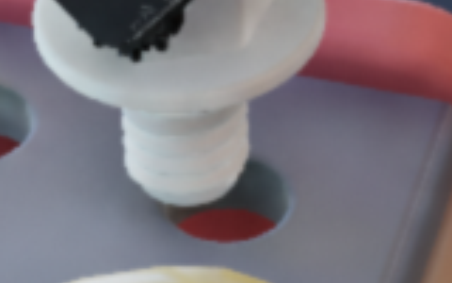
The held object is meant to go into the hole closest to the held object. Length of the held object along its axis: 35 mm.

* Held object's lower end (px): [188, 170]
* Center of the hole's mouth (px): [226, 196]
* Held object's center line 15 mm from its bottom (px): [182, 74]
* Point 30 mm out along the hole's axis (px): [219, 3]
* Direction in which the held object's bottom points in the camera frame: [0.09, 0.80, 0.59]
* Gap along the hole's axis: 3.6 mm
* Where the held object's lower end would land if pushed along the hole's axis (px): [189, 192]
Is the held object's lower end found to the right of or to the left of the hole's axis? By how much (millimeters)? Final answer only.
4.5 mm left
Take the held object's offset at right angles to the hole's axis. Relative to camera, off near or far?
Far
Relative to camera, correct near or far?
Near
